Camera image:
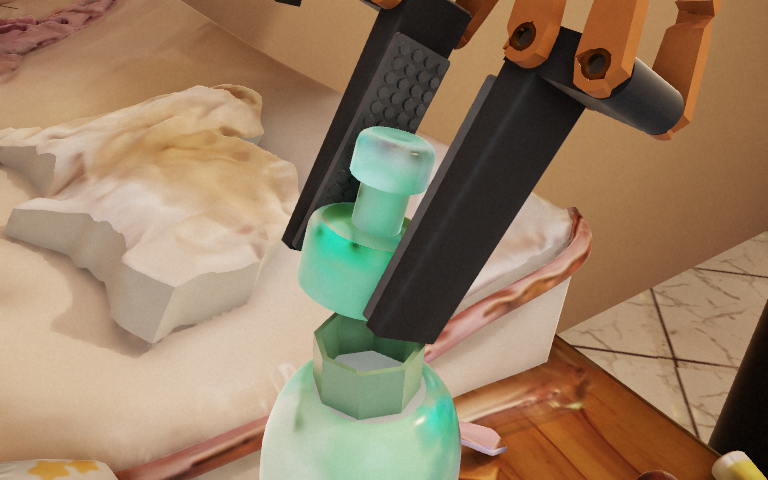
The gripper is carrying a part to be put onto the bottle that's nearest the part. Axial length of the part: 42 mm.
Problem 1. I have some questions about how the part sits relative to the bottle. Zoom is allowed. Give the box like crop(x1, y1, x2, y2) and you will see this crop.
crop(170, 130, 500, 460)
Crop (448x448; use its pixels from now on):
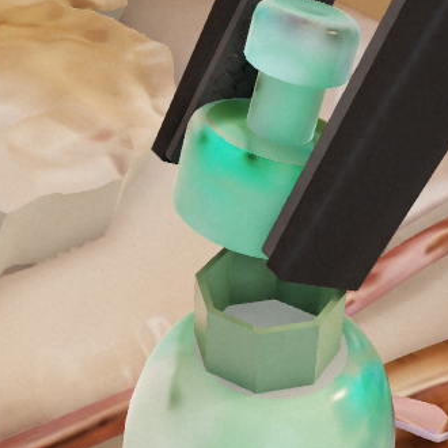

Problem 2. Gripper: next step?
Tilt the part's back end 11° left and 7° toward the camera, pivoting on its bottom. Move the part 3.4 mm right and 13.6 mm toward the camera. Then slide it straight on.
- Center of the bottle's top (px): [270, 283]
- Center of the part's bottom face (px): [256, 214]
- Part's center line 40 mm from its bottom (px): [308, 20]
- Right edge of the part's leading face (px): [339, 233]
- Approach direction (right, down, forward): [-0.06, 0.86, 0.51]
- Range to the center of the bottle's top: 18.0 cm
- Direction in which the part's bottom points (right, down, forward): [-0.25, 0.89, 0.39]
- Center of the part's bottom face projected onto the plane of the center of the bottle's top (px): [254, 238]
